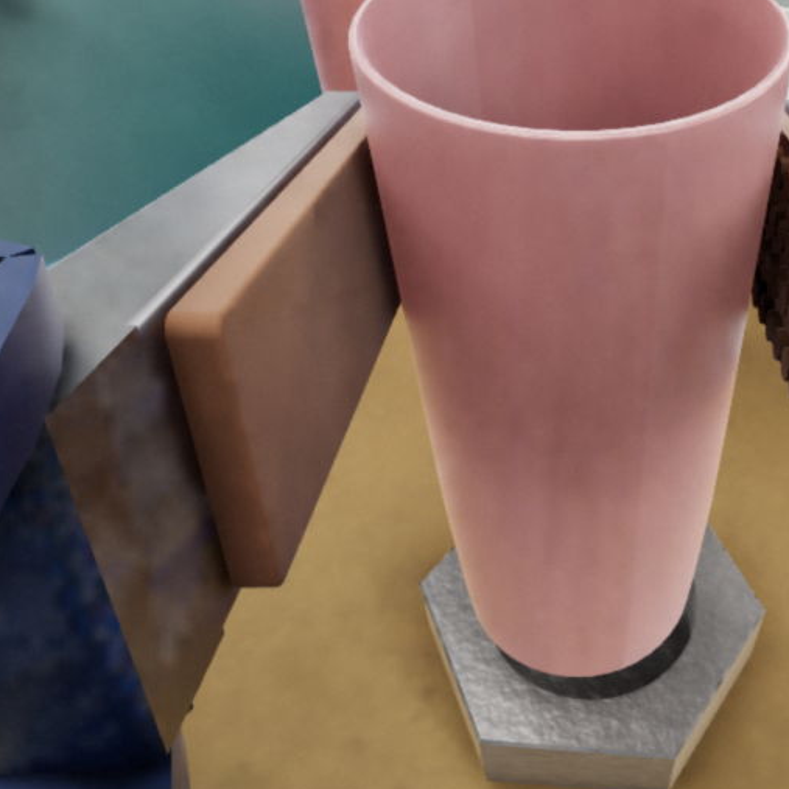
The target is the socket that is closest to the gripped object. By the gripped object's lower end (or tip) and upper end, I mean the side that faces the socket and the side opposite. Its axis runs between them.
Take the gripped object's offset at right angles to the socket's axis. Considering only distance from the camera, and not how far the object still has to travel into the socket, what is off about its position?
It is too close to the camera
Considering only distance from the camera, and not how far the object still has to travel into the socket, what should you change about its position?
Move it farther from the camera
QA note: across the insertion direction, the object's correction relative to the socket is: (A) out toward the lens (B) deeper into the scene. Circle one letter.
B
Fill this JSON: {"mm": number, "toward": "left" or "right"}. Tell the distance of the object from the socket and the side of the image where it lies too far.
{"mm": 2.1, "toward": "left"}
